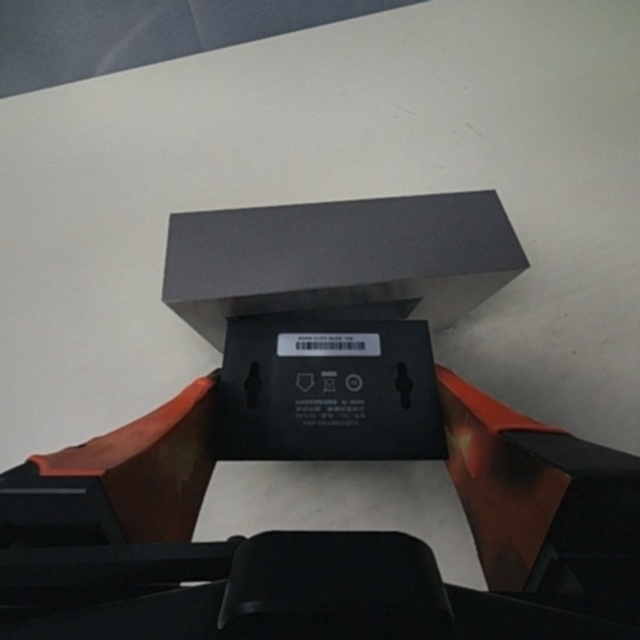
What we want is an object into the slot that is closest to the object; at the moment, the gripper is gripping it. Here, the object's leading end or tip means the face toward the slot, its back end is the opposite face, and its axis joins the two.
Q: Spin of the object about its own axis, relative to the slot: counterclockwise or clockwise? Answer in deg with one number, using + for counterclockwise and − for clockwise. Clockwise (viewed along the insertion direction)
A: +1

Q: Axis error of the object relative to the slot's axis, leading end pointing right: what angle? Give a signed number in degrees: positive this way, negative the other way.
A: +7
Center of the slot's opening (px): (325,317)
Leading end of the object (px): (327,329)
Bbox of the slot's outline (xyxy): [224, 297, 423, 336]
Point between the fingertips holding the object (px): (328,382)
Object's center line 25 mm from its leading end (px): (327,386)
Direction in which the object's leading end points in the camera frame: [0.00, -0.93, 0.38]
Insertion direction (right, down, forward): [-0.12, -0.92, 0.37]
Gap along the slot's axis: 5.0 mm
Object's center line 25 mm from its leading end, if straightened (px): (334,385)
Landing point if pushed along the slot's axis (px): (325,319)
